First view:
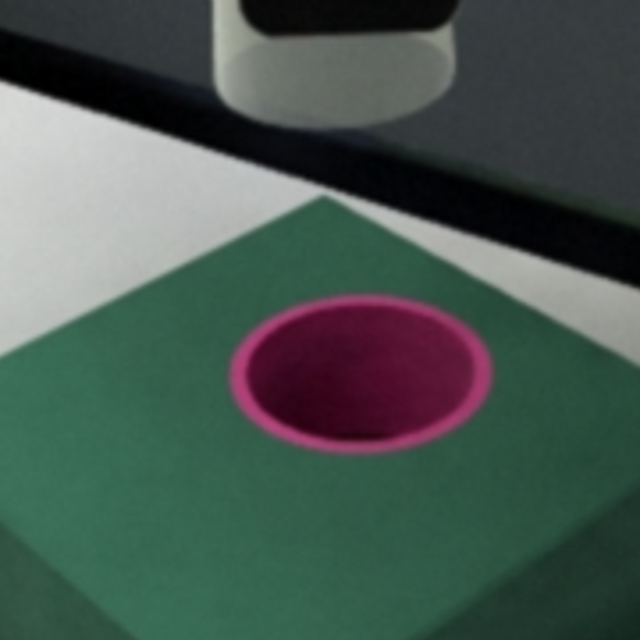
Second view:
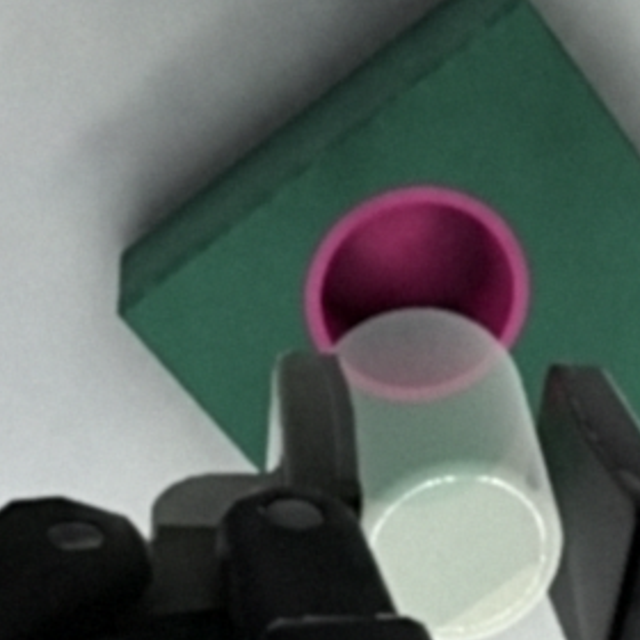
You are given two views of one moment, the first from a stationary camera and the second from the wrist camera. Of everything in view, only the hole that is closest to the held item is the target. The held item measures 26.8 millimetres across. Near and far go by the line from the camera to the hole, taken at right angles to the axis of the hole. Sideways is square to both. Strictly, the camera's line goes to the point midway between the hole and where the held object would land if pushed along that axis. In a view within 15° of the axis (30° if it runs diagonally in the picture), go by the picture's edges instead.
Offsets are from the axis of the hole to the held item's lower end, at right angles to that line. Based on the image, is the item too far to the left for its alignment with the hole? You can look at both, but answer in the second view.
Yes
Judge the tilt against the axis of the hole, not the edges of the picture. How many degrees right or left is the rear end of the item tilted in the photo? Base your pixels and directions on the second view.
3° left.
